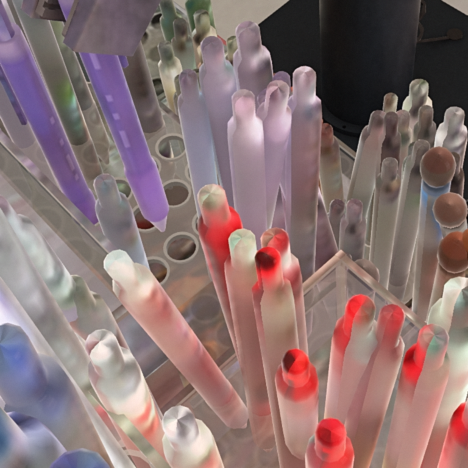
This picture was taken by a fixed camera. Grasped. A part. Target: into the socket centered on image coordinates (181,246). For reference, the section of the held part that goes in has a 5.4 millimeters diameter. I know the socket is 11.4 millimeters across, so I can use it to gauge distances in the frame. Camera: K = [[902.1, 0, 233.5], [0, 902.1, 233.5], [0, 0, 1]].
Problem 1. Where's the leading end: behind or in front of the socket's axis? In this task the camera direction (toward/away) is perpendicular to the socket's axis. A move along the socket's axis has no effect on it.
Behind
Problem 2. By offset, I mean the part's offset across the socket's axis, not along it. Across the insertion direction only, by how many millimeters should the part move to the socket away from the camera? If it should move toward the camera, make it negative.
-8 mm
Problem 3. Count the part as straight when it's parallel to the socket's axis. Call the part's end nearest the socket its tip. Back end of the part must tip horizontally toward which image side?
Right
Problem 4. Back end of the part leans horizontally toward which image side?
Left
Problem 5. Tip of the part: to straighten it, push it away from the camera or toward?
Toward
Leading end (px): (163, 231)
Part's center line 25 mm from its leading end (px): (150, 196)
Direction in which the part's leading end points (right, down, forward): [0.11, 0.49, 0.86]
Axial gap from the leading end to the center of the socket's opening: 1 mm
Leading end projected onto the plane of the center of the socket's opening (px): (163, 233)
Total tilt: 2°
